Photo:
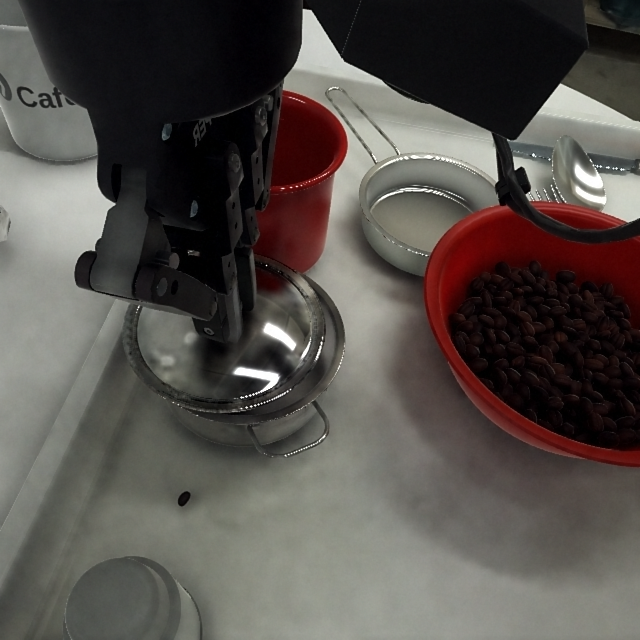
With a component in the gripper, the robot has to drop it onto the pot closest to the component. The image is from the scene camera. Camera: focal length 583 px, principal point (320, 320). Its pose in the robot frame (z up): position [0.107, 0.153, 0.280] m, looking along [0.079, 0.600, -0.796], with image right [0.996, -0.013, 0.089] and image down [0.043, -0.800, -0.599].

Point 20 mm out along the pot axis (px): (245, 307)

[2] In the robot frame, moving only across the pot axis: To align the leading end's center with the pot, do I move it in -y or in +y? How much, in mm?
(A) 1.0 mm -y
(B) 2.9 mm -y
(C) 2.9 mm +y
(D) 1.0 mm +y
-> A
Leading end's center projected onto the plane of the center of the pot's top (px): (226, 330)
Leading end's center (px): (225, 325)
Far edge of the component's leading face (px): (223, 260)

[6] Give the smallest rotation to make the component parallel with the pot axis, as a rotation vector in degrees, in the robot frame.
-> [0, 0, 0]
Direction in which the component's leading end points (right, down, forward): [-0.10, 0.60, 0.80]

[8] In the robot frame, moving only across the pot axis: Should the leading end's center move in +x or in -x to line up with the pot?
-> +x
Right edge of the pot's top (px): (345, 328)

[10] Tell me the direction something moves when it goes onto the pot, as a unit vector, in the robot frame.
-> [0.00, 0.00, -1.00]
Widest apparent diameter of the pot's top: 204 px
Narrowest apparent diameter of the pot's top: 166 px

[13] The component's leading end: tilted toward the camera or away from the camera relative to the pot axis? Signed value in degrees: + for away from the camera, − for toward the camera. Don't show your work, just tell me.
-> 0

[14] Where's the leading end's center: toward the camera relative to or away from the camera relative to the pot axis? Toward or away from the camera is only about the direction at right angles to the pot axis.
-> Away

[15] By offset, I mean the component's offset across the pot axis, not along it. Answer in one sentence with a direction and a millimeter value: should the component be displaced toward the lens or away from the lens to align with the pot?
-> It should be displaced 2.0 mm toward the lens.

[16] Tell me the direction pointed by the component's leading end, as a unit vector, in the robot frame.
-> [-0.01, 0.00, -1.00]
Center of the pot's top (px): (245, 333)
